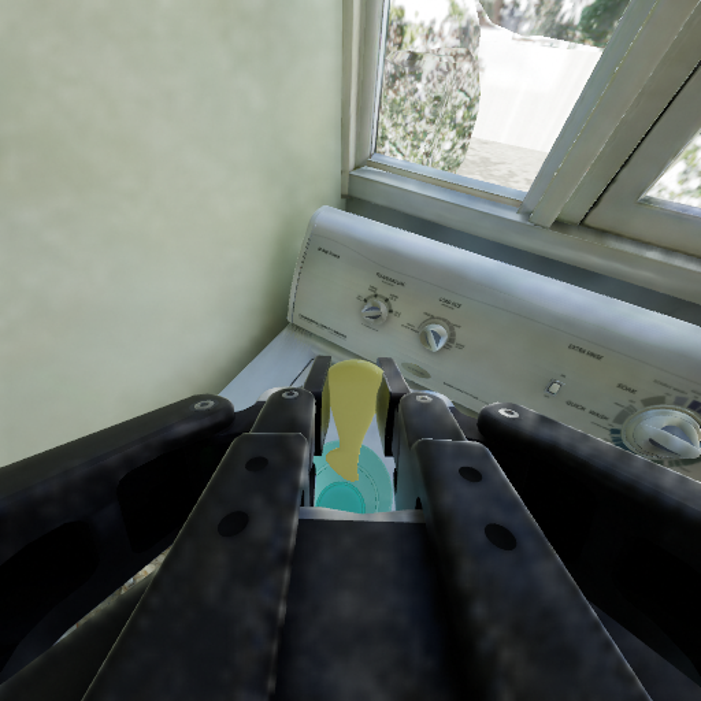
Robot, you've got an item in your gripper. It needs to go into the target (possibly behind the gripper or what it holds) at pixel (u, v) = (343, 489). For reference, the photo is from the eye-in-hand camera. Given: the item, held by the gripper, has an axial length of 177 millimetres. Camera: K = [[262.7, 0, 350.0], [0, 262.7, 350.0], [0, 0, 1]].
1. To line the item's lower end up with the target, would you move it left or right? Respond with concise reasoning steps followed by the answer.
Lower end at (351, 481), target at (343, 489)
Gap along the axis ≈ 5.3 mm
Pushed straight in, it lands at (351, 482)
Its miss has a component of 8.0 px right
Scale that way ≈ 1.15 px/mm
Offset = 8.0 / 1.15 = 7.0 mm
=> Left
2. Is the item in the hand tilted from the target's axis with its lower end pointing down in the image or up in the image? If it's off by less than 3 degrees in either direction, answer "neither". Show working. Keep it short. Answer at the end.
Lower end at (351, 481)
50 mm back along its center line: (353, 465)
If it were straight, that would be at (355, 466)
The difference has a component of 0.5 px up in the image
At about 1.49 px/mm, that's 0.5 / 1.49 = 0.3 mm
Its back end leans asin(0.3 / 50) = 0° that way
=> neither
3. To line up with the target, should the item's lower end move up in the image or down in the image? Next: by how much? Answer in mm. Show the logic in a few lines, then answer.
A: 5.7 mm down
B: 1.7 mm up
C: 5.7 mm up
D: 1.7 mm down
Lower end at (351, 481), target at (343, 489)
Gap along the axis ≈ 5.3 mm
Pushed straight in, it lands at (351, 482)
Its miss has a component of 7.3 px up in the image
Scale that way ≈ 1.27 px/mm
Offset = 7.3 / 1.27 = 5.7 mm
=> A
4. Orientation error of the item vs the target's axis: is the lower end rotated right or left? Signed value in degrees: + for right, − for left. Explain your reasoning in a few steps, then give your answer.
Lower end at (351, 481)
50 mm back along its center line: (353, 465)
If it were straight, that would be at (355, 466)
The difference has a component of 1.3 px left
At about 1.41 px/mm, that's 1.3 / 1.41 = 0.9 mm
Its back end leans asin(0.9 / 50) = 1° that way, so its lower end points right
=> 1
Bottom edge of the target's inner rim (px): (342, 550)
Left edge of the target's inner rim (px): (294, 489)
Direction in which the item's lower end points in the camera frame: [-0.03, 0.61, 0.79]
